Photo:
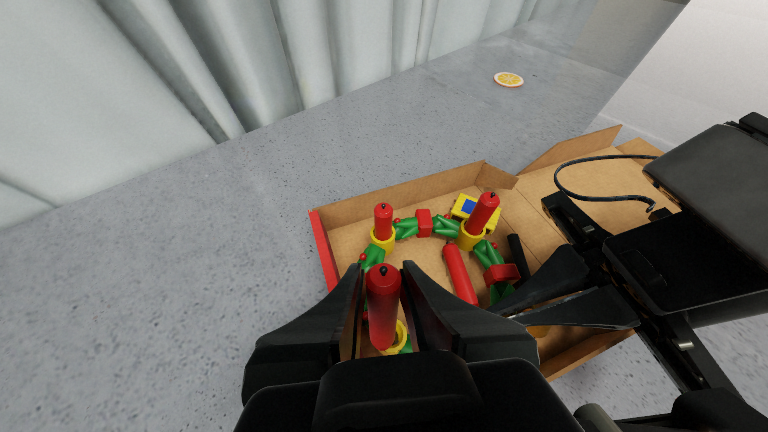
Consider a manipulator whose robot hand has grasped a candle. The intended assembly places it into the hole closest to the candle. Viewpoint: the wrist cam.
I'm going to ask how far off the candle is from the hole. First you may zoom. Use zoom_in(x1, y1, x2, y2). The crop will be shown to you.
zoom_in(320, 290, 420, 390)
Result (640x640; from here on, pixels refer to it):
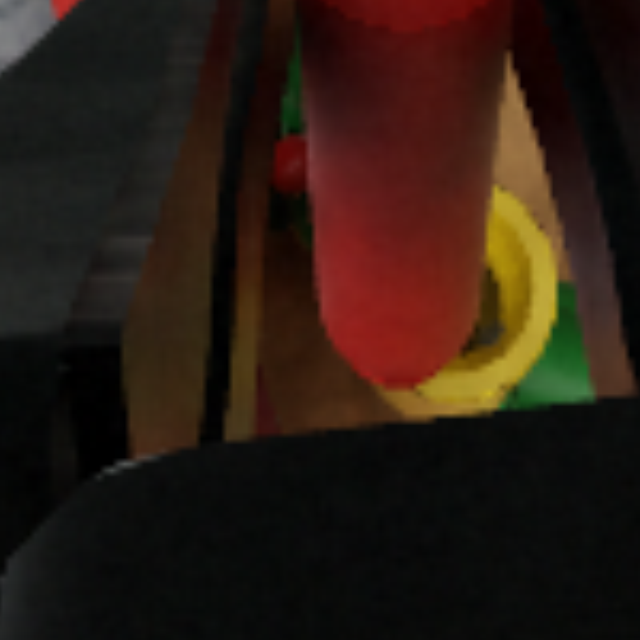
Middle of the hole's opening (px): x=452, y=282
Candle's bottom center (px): x=399, y=329
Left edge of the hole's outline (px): x=371, y=282
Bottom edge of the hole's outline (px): x=454, y=374
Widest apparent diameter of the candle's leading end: 125 px
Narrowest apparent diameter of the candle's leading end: 117 px
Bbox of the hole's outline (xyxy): [372, 196, 533, 374]
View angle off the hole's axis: 8.9°
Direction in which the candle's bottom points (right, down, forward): [-0.01, 0.73, 0.68]
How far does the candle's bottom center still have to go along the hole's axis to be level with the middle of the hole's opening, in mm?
Unclear when looking along the axis: probably 5 to 25 mm. A side view would settle it.
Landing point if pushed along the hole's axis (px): x=398, y=350
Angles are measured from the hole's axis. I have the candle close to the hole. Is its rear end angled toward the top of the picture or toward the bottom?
Top
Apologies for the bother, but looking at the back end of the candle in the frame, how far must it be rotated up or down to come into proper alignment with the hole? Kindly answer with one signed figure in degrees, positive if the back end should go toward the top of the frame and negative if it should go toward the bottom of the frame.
-11.9°
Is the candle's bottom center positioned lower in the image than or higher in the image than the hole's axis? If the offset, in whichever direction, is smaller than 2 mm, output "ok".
Lower
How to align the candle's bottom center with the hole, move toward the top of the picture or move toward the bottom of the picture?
Up
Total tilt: 11.9°
